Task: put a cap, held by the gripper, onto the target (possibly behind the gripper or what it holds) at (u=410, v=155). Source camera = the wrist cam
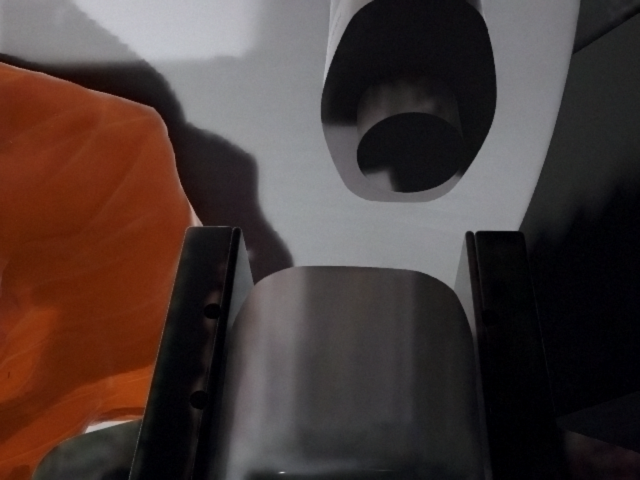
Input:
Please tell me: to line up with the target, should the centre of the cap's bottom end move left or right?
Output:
right
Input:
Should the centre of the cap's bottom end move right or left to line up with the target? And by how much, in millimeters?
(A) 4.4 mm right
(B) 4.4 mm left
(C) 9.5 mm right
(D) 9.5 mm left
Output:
C
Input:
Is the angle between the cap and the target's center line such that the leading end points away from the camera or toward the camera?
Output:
toward
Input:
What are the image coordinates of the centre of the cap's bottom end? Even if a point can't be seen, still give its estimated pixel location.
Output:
(349, 368)
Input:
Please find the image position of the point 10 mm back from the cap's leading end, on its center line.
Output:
(347, 444)
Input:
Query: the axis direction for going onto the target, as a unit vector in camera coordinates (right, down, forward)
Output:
[0.05, -0.74, 0.67]
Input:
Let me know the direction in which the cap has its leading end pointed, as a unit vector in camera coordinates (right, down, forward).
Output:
[0.04, -0.79, 0.61]
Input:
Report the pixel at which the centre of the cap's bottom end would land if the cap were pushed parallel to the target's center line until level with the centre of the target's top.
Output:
(353, 156)
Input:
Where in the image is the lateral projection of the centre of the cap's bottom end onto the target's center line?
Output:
(423, 369)
